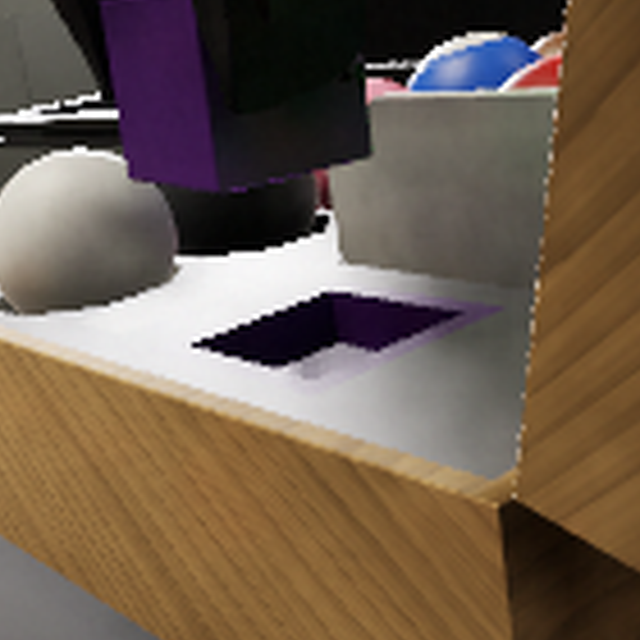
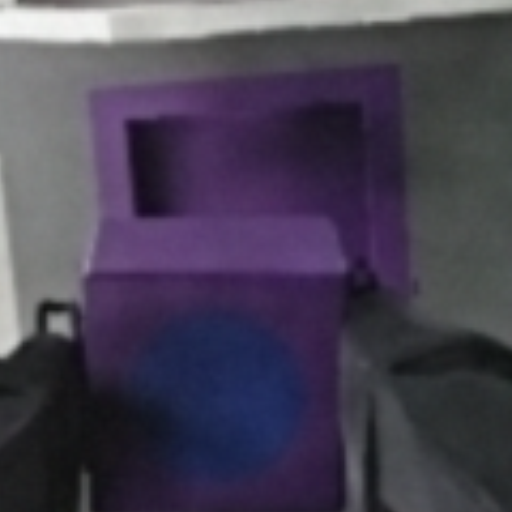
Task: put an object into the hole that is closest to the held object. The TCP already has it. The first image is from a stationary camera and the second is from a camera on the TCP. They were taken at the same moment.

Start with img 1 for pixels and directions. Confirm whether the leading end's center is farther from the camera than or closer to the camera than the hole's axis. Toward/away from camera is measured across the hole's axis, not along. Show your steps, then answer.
Img 1: leading end at [248, 169], hole at [322, 329]
Img 2: leading end at [214, 329], hole at [253, 229]
Let g be the gap along the axis, d the offset away from img 1's camera, and s the offset to the right in img 1
s ≈ -5.9 mm
In img 1 it looks 20.4 mm out along the axis: 0.95 g + 0.3 d + 0.01 s = 20.4
In img 2 it looks -4.0 mm across the axis (right is positive): -0.82 d + 0.57 s = -4.0
Solving: g = 21.3 mm, d = 0.8 mm
Final answer: farther

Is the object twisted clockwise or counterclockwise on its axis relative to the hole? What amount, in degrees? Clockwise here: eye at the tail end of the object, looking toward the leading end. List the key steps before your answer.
Across its leading end, its midline runs from [170, 188] to [321, 152]
Matched to the hole, that would run from [172, 188] to [317, 152]
So it's rolled about 3° clockwise
Final answer: 3° clockwise

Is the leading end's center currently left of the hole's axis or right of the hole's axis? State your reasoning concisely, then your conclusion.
Leading end at [248, 169], hole at [322, 329]
Gap along the axis ≈ 21.2 mm
Pushed straight in, it lands at [275, 335]
Its miss has a component of 47.4 px left
Scale that way ≈ 7.99 px/mm
Offset = 47.4 / 7.99 = 5.9 mm
Final answer: left

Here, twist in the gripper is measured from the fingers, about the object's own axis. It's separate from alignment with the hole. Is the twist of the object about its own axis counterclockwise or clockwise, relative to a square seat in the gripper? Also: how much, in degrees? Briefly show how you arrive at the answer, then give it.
Across its leading end, its midline runs from [170, 188] to [321, 152]
Square in the fingers, that would run from [172, 188] to [318, 152]
So it's rolled about 2° clockwise
Final answer: 2° clockwise
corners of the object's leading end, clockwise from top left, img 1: [126, 181], [271, 148], [377, 157], [220, 196]
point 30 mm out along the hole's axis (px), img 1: [286, 89]
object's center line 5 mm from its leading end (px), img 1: [243, 128]
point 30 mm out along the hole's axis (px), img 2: [256, 308]
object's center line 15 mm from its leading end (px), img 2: [215, 374]
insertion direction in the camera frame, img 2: [0.03, -0.33, 0.94]
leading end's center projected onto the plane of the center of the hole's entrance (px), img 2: [217, 271]
